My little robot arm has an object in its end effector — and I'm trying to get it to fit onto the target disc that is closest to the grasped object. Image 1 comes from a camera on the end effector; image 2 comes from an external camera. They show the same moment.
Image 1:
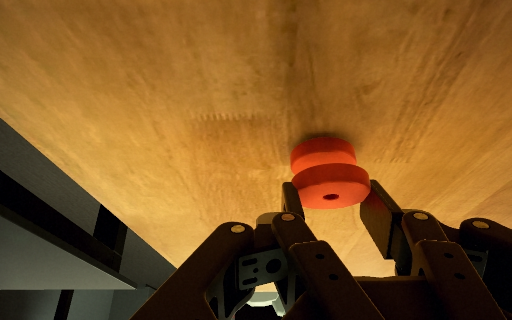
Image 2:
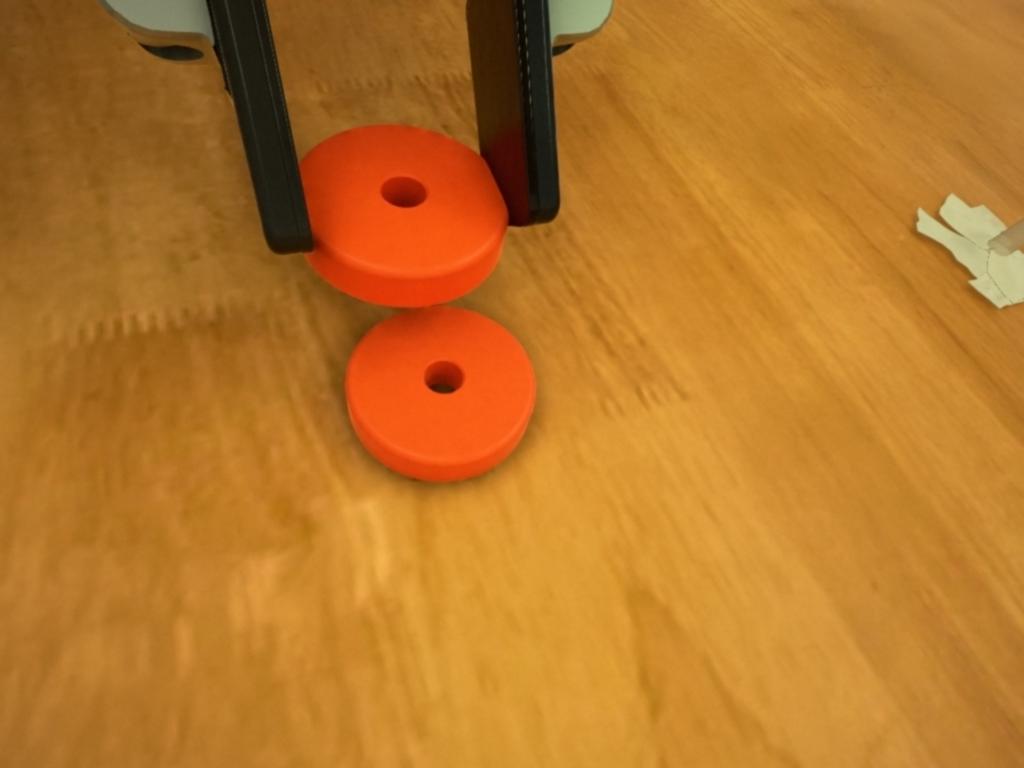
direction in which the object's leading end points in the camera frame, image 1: [-0.01, -0.89, 0.46]
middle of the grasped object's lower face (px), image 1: [328, 179]
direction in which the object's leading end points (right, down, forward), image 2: [-0.18, 0.51, 0.84]
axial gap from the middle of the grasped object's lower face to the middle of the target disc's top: 18 mm
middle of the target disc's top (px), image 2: [443, 375]
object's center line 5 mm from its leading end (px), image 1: [330, 188]
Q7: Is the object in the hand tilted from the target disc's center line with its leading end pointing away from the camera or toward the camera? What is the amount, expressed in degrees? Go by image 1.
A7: toward, 2°
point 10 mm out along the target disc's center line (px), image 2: [447, 345]
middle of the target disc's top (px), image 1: [323, 168]
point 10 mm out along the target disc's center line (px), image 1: [325, 183]
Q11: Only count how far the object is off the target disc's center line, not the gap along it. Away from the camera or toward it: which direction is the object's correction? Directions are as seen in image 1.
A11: Away from the camera.
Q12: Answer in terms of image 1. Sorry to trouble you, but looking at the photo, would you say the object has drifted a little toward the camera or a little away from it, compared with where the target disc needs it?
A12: toward
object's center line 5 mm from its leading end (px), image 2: [403, 210]
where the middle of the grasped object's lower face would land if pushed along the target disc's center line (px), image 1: [325, 148]
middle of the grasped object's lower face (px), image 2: [402, 230]
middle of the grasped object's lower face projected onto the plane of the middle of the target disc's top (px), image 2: [402, 295]
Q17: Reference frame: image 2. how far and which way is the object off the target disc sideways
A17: 9 mm left
